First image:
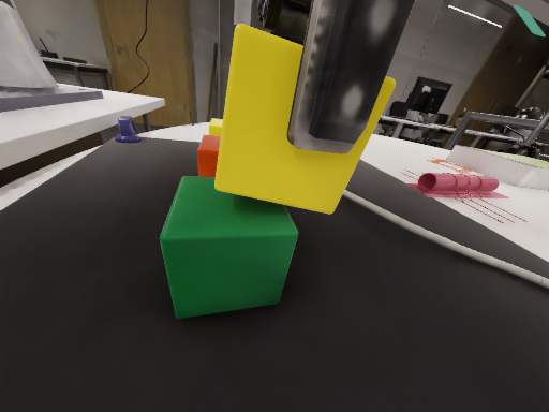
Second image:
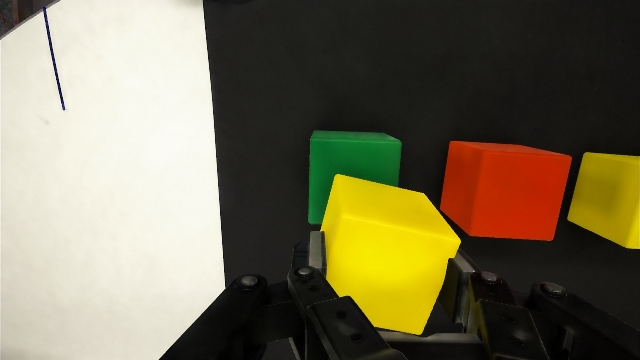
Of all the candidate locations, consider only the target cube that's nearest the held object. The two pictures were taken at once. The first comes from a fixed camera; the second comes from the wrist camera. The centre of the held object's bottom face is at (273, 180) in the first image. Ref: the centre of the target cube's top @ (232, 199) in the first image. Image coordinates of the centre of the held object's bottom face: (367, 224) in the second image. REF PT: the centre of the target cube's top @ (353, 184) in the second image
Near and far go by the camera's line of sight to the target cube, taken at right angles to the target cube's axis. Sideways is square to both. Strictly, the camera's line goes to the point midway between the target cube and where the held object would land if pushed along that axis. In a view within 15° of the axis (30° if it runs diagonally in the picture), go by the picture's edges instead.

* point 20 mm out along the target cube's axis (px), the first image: (234, 156)
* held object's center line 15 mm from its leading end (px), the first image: (281, 152)
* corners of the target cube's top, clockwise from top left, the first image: (181, 174), (272, 178), (301, 232), (157, 237)
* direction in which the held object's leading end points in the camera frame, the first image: [-0.26, 0.85, 0.47]
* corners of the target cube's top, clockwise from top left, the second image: (310, 137), (402, 140), (394, 228), (307, 225)
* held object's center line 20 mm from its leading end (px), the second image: (373, 242)
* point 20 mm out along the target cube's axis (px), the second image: (357, 193)
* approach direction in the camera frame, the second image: [0.00, -0.23, 0.97]
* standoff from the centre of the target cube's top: 6.1 mm
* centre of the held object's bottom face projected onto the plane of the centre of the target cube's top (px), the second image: (366, 220)
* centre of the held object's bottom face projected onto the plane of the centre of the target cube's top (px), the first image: (271, 191)
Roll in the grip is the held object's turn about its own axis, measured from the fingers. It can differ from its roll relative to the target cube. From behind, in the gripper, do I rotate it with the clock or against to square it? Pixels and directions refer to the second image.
against
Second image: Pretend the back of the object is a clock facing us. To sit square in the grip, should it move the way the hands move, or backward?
It should move backward, 11°.
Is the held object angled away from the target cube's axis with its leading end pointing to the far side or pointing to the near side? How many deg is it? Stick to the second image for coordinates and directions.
6° to the near side
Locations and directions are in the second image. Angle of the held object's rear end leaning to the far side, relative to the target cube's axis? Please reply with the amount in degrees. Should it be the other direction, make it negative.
+6
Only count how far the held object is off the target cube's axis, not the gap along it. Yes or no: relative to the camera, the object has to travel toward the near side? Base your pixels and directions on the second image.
Yes
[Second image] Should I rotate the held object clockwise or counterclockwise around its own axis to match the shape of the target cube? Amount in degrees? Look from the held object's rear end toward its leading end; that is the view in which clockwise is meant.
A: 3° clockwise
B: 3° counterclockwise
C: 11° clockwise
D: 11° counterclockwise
D
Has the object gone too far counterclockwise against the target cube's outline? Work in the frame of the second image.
No
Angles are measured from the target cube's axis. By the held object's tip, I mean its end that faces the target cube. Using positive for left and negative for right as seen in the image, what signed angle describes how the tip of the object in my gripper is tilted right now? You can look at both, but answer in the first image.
6°
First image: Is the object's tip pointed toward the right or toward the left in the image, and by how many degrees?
Toward the left, 6°
